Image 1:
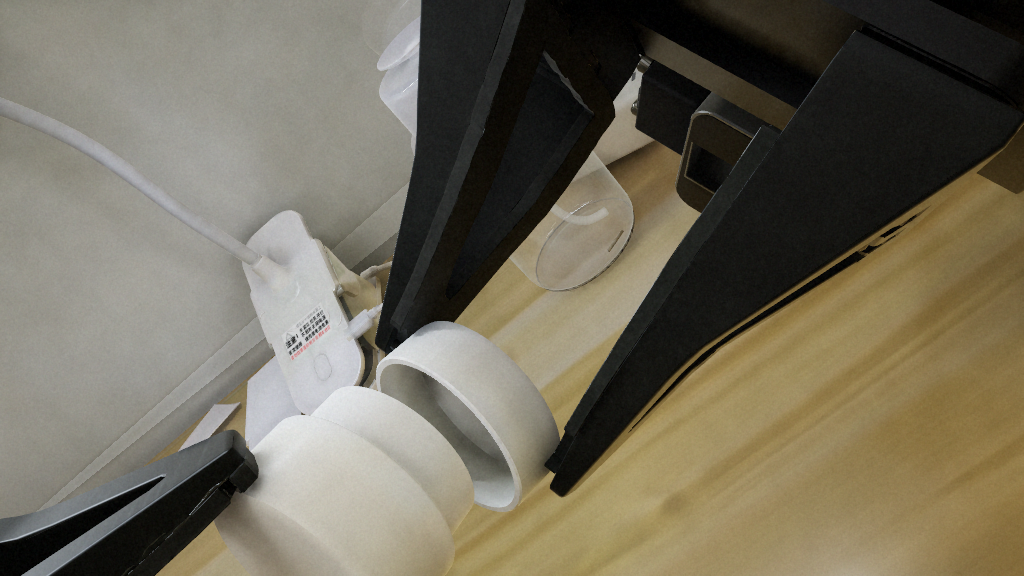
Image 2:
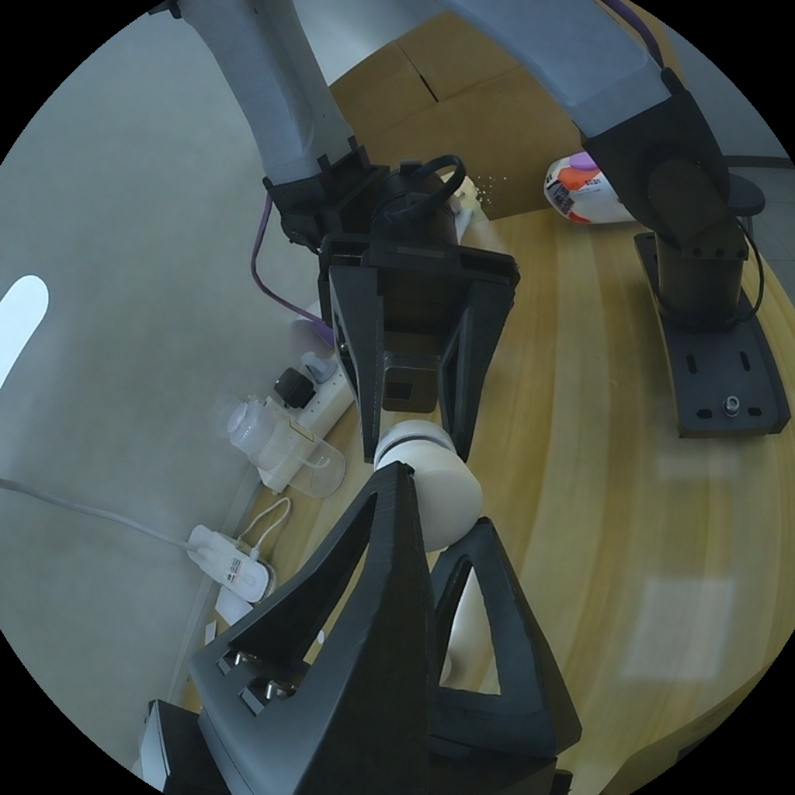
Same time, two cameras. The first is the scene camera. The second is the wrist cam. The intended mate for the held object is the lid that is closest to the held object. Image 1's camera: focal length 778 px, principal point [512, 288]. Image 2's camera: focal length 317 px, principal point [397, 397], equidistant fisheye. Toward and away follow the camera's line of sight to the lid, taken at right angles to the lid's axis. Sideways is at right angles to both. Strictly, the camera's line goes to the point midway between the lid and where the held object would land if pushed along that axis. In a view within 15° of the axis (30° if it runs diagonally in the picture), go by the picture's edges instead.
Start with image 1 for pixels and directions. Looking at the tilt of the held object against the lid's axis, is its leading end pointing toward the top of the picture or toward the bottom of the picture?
up
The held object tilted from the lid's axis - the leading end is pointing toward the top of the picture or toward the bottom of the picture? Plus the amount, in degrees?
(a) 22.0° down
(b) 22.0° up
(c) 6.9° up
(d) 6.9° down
c
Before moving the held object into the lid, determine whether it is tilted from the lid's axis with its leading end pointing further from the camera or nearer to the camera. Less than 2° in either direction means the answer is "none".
further
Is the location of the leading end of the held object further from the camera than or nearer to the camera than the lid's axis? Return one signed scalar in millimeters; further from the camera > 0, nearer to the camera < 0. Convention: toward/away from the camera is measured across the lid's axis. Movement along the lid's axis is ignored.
-2.6
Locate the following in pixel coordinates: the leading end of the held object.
[398, 454]
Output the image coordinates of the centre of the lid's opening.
[444, 437]
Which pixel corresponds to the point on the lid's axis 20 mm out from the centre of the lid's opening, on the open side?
[355, 521]
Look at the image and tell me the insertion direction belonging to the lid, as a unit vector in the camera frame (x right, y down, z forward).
[0.64, -0.55, 0.53]
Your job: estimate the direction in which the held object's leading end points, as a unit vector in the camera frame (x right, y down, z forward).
[0.50, -0.57, 0.65]
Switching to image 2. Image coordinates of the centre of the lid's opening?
[416, 469]
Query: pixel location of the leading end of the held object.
[414, 475]
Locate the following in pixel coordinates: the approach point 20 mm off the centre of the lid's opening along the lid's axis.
[421, 502]
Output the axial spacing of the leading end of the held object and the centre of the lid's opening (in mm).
8.8 mm
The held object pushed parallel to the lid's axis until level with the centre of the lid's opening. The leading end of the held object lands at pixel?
[412, 461]
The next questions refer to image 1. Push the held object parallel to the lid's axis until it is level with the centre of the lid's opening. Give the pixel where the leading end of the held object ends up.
[436, 419]
